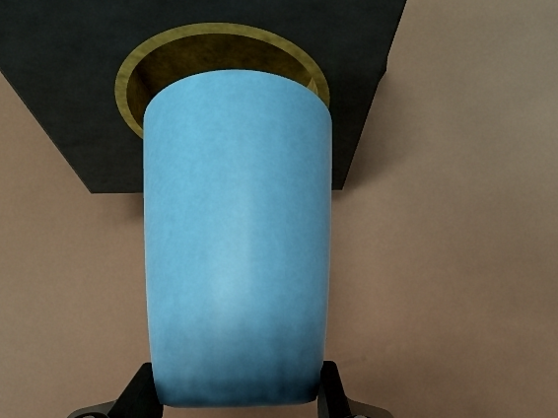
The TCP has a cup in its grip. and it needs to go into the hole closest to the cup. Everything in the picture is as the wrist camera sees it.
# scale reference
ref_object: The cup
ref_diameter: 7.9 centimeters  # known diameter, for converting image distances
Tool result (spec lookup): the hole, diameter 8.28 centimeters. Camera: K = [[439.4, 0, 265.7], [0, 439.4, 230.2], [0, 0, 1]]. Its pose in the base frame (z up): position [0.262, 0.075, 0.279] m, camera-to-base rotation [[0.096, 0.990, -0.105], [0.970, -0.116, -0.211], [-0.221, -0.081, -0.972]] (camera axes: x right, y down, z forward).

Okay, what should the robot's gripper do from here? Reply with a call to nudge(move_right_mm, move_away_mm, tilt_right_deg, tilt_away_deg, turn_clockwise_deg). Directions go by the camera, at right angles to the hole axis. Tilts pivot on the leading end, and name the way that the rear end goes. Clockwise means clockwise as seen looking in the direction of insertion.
nudge(-6.3, 0.3, 0, -4, 0)
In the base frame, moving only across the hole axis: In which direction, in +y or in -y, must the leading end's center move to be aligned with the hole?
-y
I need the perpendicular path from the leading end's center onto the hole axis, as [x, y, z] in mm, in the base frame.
[-0.5, -6.1, 1.6]
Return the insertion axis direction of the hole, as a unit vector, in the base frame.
[-0.95, 0.00, -0.31]
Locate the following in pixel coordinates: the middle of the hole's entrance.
(224, 109)
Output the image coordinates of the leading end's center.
(238, 131)
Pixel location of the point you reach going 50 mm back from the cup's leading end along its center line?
(238, 241)
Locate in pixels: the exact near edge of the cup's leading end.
(241, 68)
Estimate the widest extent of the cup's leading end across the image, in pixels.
188 px
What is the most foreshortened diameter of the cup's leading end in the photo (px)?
106 px
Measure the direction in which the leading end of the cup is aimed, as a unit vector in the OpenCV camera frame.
[-0.02, -0.94, 0.34]
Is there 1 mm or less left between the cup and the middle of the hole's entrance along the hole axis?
no
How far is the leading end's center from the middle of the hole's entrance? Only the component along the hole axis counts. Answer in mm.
11.5 mm
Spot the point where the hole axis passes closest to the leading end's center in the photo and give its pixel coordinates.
(224, 131)
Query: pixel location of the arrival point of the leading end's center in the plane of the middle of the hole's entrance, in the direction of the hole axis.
(239, 110)
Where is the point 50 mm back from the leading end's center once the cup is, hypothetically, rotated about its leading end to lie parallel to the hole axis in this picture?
(238, 238)
